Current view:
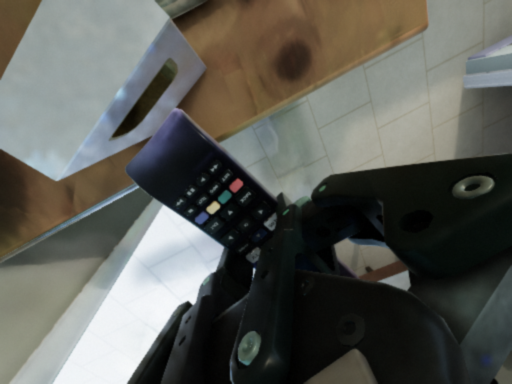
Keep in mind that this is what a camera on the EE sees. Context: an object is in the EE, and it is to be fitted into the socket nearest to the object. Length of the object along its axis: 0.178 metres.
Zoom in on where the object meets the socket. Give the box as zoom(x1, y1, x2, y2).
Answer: zoom(20, 40, 300, 320)
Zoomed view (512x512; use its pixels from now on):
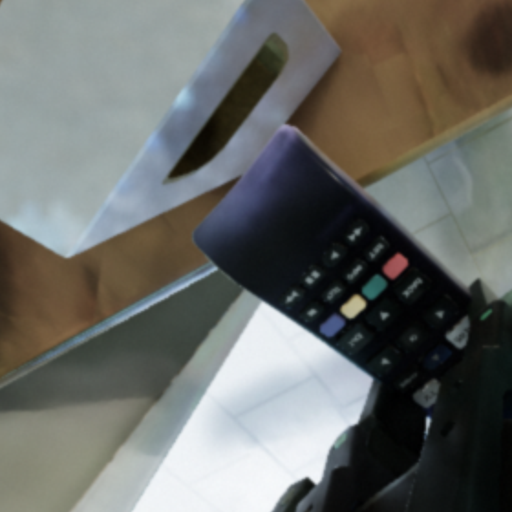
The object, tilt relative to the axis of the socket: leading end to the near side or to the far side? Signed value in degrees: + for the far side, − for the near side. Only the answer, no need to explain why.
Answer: -1
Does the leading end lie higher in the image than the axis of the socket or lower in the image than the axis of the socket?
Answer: lower
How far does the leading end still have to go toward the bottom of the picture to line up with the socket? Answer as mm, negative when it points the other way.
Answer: -13
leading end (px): [240, 176]
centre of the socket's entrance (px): [233, 113]
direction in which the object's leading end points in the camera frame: [-0.68, -0.63, -0.38]
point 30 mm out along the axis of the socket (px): [321, 188]
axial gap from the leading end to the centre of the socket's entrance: 11 mm
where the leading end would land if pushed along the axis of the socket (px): [202, 146]
